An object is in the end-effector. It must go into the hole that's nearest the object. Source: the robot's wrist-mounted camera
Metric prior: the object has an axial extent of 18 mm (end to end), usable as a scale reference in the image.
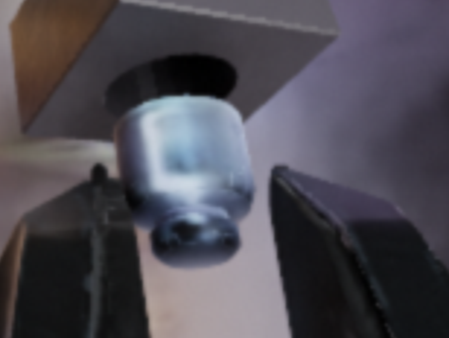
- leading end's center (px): (176, 127)
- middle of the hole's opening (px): (170, 90)
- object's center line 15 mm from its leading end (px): (193, 231)
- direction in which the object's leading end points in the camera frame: [-0.06, -0.79, 0.61]
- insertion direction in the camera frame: [-0.13, -0.80, 0.58]
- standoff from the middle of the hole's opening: 6 mm
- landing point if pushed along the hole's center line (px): (167, 88)
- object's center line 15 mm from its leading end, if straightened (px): (201, 232)
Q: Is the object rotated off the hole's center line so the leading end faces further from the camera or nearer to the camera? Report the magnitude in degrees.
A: further, 3°
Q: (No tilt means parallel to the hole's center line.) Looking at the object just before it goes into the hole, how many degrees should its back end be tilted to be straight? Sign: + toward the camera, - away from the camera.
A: -3°
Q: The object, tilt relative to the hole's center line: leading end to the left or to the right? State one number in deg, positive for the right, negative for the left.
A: 4
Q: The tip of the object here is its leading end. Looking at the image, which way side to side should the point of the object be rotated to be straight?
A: Left
